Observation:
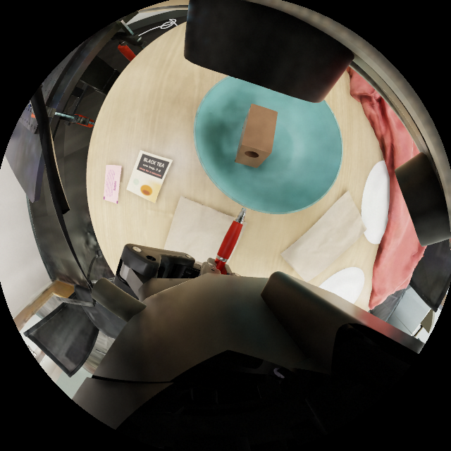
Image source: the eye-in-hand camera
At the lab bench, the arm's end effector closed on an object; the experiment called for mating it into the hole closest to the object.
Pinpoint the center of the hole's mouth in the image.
(251, 154)
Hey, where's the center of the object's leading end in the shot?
(244, 208)
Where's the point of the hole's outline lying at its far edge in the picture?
(251, 157)
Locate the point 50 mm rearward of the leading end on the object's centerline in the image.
(223, 254)
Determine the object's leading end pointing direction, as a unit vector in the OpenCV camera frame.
[0.41, -0.91, -0.07]
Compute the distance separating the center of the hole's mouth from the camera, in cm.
16.7 cm
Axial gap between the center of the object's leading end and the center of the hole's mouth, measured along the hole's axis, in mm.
55.2 mm
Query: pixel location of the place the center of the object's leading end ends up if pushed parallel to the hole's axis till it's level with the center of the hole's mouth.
(255, 156)
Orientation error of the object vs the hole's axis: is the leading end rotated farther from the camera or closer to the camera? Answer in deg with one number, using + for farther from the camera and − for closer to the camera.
-1
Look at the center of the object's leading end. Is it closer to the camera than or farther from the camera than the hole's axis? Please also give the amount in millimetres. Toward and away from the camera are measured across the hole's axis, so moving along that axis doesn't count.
Hard to tell from this view: probably between 1.0 mm farther and 12.0 mm farther. I'd look again from closer, or from another side.
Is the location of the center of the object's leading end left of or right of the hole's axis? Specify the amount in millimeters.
right, 4.6 mm
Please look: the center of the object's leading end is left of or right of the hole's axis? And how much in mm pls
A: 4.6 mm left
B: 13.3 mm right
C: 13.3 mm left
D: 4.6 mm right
D
